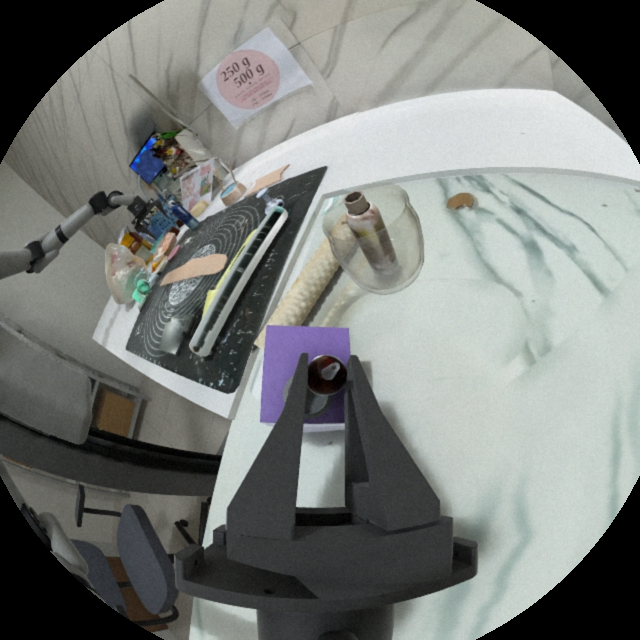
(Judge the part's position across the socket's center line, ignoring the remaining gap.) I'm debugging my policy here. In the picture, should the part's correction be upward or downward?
Downward
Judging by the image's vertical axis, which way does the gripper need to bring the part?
Down
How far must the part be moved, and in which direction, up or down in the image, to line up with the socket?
9 mm down
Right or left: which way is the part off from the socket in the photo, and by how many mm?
Right, 8 mm
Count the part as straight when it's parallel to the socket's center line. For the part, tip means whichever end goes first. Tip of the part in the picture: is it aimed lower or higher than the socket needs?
higher
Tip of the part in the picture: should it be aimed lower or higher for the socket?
lower
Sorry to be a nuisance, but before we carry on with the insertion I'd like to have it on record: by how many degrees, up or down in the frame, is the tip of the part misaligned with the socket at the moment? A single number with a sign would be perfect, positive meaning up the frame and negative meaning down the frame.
+9°
